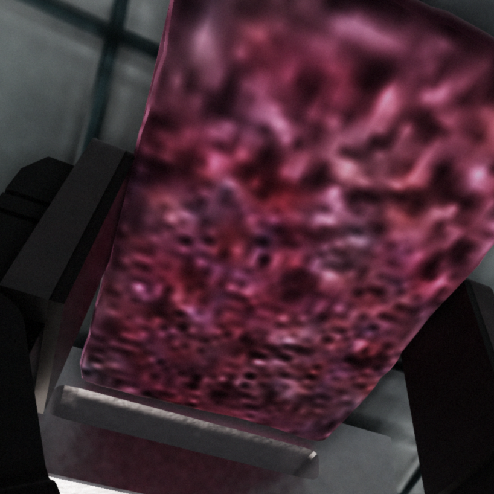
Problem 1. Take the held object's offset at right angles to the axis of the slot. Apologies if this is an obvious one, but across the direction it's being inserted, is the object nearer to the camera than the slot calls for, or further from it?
further
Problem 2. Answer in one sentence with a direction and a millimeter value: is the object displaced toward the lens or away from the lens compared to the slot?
It is displaced 6.6 mm away from the lens.
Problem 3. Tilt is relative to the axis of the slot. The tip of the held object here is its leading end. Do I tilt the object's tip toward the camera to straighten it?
No.
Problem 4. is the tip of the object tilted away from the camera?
no
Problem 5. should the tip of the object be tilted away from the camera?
yes
